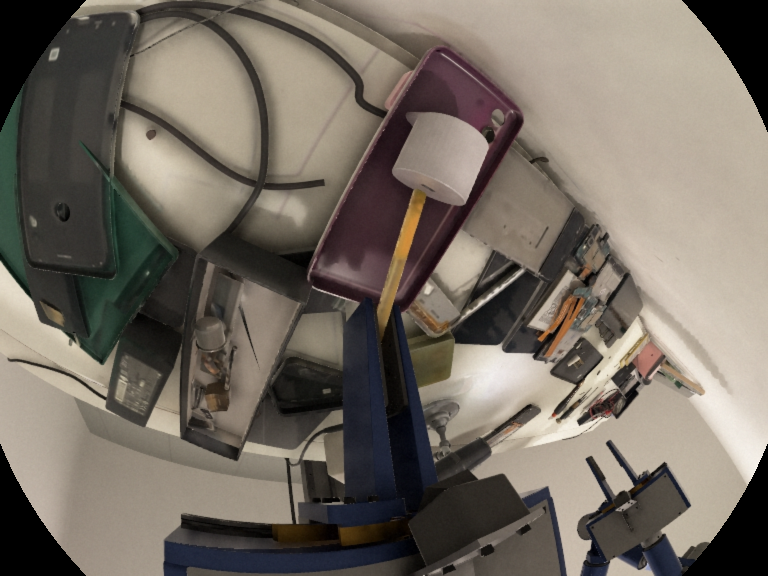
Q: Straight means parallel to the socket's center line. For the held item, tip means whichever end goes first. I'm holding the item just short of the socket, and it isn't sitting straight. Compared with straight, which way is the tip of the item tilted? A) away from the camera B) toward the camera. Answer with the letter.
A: A

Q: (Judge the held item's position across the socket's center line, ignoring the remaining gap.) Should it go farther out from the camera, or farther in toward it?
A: Farther in toward the camera, 6 mm.

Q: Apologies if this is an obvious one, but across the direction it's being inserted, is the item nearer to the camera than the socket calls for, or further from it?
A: further

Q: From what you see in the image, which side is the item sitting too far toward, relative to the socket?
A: The left

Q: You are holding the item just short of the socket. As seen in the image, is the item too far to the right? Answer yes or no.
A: No

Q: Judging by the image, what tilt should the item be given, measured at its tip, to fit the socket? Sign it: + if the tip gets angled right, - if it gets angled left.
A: 6.9°
